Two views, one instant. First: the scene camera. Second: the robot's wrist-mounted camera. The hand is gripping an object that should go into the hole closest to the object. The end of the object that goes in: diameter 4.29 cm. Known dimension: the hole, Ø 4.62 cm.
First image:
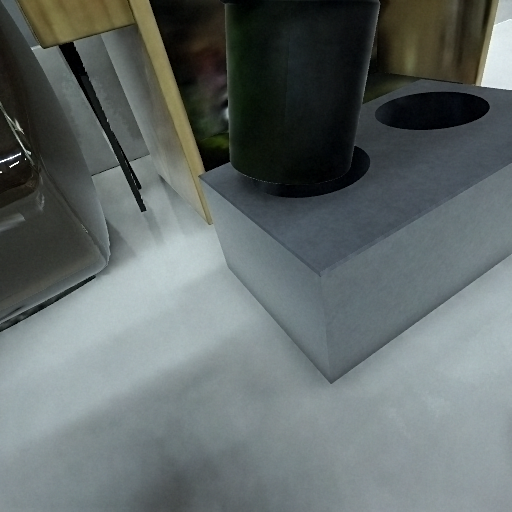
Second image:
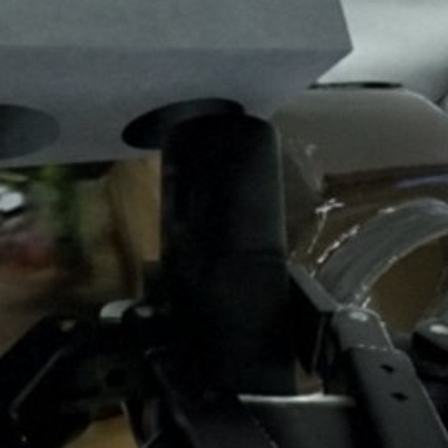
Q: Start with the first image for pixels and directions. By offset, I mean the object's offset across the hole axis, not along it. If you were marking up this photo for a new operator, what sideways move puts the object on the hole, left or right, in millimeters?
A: Right, 6.7 mm
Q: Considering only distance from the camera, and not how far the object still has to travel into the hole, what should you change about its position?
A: Move it farther from the camera
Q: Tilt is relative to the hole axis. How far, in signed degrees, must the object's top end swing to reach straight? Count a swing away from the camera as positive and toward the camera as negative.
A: -5°
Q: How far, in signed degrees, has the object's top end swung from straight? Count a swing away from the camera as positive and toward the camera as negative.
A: +5°
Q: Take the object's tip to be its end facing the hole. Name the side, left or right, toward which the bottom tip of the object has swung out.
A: left
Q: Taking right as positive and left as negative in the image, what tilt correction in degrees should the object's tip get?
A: 11°
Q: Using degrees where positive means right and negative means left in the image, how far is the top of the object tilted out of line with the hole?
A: 11°
